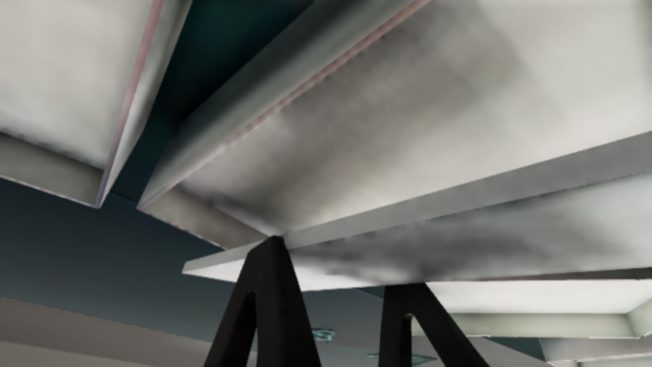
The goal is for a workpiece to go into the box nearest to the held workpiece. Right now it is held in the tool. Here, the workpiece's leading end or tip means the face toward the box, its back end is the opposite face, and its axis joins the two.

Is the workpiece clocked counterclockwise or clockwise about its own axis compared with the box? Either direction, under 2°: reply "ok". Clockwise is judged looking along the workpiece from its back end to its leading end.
Counterclockwise
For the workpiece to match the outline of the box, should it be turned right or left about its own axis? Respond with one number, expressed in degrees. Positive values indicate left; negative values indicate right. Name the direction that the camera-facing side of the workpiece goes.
-6
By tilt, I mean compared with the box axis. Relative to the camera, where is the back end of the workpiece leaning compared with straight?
Away from the camera
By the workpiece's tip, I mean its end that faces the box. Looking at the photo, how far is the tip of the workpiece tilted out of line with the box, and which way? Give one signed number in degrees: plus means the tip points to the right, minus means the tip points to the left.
3°
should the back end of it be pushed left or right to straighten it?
right
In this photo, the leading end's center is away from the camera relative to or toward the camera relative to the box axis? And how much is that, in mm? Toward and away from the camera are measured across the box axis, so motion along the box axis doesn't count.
Toward, 1.7 mm
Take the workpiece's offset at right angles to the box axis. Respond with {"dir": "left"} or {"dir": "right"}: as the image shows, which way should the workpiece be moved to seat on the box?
{"dir": "right"}
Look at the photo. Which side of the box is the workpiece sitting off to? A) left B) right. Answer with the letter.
A
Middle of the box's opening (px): (389, 198)
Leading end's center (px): (361, 254)
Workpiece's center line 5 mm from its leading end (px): (361, 269)
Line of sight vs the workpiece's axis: 77°
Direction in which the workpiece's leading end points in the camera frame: [0.07, -0.91, 0.42]
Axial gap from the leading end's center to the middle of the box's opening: 23.3 mm
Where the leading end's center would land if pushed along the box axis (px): (360, 197)
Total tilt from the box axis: 13°
